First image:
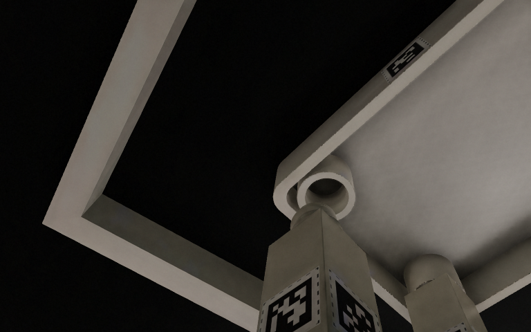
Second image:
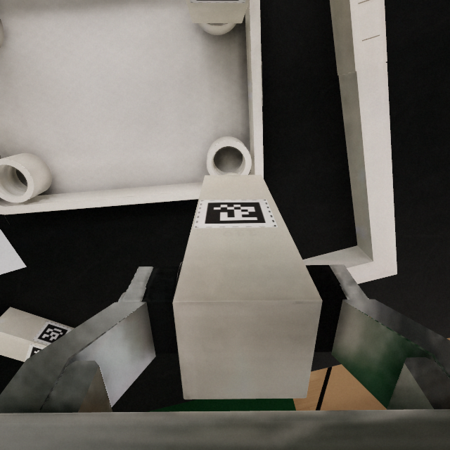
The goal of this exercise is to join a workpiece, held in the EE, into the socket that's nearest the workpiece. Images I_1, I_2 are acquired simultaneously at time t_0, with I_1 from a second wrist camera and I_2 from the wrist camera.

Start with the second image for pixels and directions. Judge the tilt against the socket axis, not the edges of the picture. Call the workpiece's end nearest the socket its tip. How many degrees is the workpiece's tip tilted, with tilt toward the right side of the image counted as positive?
1.5°
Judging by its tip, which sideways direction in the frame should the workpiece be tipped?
Left
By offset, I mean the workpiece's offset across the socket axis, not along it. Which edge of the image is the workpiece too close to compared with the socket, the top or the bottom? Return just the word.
bottom
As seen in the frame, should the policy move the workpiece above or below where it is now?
Above
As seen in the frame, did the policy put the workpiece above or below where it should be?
Below
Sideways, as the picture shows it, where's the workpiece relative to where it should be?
Too far right
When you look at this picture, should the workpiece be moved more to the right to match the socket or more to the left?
left
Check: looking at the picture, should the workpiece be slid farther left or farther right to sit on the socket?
Farther left
